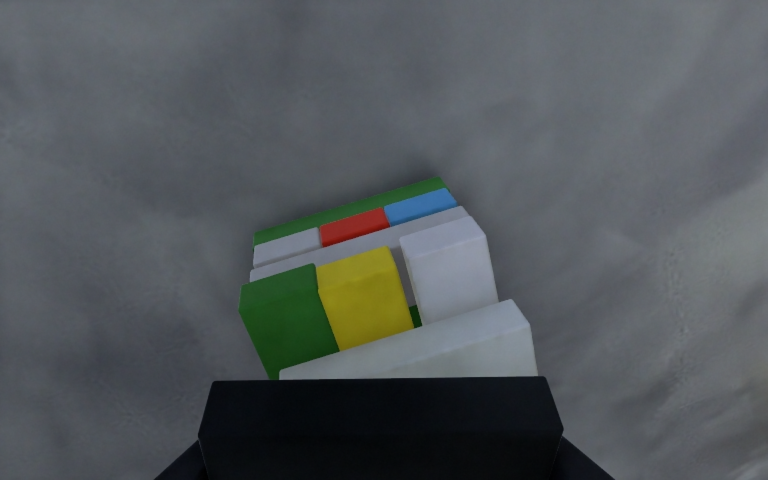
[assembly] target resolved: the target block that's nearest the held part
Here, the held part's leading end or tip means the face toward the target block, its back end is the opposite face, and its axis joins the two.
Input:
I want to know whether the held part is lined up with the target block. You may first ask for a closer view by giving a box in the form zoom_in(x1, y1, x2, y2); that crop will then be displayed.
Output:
zoom_in(90, 20, 550, 480)
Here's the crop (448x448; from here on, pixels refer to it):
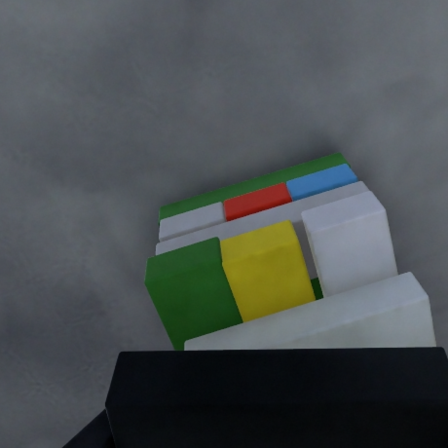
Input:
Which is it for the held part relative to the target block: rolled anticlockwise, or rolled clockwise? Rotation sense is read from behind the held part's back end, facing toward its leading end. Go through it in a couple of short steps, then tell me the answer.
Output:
Across its leading end, its midline runs from (126, 383) to (435, 378)
Matched to the target block, that would run from (136, 408) to (437, 352)
So it's rolled about 15° clockwise
=> Clockwise
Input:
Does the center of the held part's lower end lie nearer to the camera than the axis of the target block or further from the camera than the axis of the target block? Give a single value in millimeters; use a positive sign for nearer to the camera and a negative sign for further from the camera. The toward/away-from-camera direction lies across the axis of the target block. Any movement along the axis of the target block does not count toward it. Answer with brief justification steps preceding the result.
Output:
Leading end at (282, 381), target block at (270, 282)
Gap along the axis ≈ 27.6 mm
Pushed straight on, it lands at (261, 290)
Its miss has a component of 5.4 px further from the camera
Scale that way ≈ 4.03 px/mm
Offset = 5.4 / 4.03 = 1.3 mm
=> -1.3
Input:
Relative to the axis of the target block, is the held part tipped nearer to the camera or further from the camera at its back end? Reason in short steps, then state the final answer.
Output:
Leading end at (282, 381)
10 mm back along its center line: (284, 435)
If it were straight, that would be at (293, 427)
The difference has a component of 6.2 px further from the camera
At about 4.83 px/mm, that's 6.2 / 4.83 = 1.3 mm
Its back end leans asin(1.3 / 10) = 7° that way, so its leading end points nearer to the camera
=> Further
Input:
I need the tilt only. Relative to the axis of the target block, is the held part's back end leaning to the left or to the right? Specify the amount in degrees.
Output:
Left, 9°
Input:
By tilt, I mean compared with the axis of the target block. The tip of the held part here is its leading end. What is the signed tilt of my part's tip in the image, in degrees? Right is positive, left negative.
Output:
9°
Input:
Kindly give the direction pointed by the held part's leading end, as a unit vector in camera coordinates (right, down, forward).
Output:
[-0.03, -0.57, 0.82]
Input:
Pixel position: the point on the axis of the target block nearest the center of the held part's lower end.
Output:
(293, 371)
